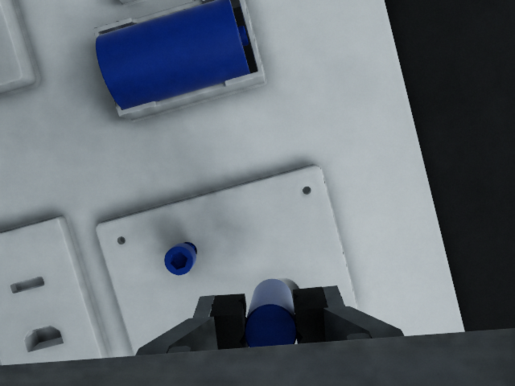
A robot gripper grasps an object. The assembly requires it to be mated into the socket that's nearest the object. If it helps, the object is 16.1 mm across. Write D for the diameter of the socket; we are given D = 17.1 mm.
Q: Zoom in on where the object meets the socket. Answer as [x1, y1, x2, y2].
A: [190, 196, 380, 386]
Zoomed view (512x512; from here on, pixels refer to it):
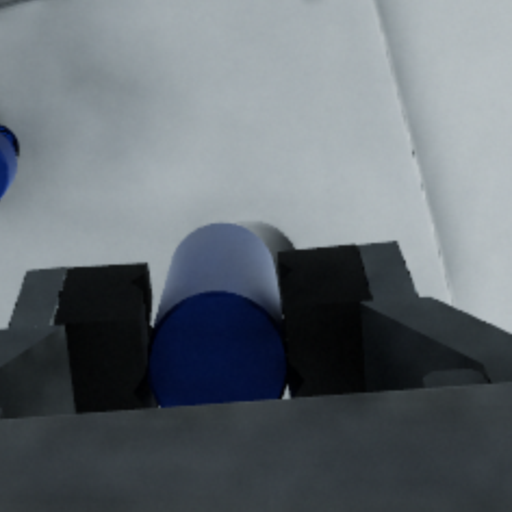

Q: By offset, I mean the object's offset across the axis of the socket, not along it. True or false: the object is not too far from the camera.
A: True

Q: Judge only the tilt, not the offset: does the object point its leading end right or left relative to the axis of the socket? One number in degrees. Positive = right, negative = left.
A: 0

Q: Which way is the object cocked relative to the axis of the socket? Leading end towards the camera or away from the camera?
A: away

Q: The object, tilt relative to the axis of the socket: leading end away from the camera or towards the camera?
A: away

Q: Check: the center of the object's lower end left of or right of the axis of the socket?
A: left

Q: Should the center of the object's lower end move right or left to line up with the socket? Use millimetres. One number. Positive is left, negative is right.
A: -5
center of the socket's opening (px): (249, 269)
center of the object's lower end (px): (222, 275)
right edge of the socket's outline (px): (299, 267)
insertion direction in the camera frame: [0.03, -0.09, 1.00]
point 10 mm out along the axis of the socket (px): (251, 288)
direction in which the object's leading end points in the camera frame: [0.04, 0.03, 1.00]
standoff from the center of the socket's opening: 27 mm
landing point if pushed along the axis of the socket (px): (222, 224)
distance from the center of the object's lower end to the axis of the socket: 9 mm
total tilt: 7°
